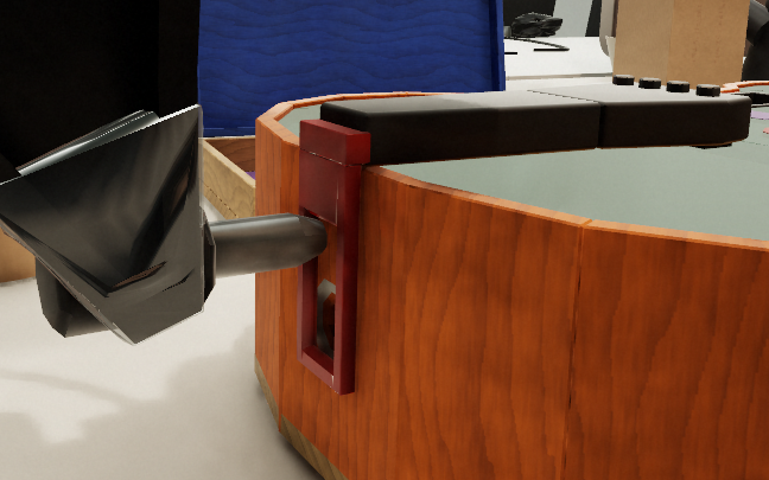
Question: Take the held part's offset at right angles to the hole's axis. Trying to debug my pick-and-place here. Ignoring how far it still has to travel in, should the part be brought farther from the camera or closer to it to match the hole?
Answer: Farther
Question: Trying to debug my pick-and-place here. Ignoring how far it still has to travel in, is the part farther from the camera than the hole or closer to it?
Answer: Closer
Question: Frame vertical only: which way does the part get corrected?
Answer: Toward the bottom
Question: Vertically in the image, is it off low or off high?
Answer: High
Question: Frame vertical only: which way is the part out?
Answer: Toward the top
